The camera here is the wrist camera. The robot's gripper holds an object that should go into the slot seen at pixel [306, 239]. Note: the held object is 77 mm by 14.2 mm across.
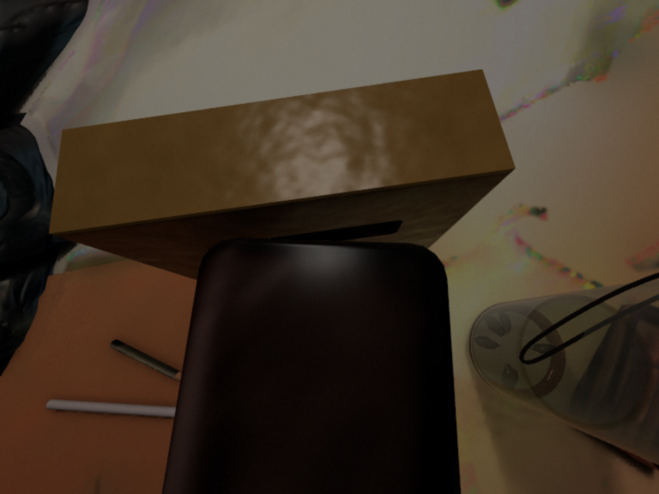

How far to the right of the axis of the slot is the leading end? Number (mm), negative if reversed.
6
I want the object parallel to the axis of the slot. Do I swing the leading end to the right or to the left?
Left
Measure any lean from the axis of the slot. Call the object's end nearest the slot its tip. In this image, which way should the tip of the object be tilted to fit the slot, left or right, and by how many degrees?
Left, 10 degrees
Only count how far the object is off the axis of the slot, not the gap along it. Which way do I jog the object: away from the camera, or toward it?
away
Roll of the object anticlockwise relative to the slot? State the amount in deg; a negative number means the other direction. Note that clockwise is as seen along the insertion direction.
-1
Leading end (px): (323, 244)
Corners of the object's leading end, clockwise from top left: (220, 235), (428, 242), (416, 253), (234, 246)
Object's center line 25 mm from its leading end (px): (319, 321)
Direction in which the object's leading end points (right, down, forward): [0.04, -0.96, 0.27]
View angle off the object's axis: 74 deg
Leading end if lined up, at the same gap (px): (308, 263)
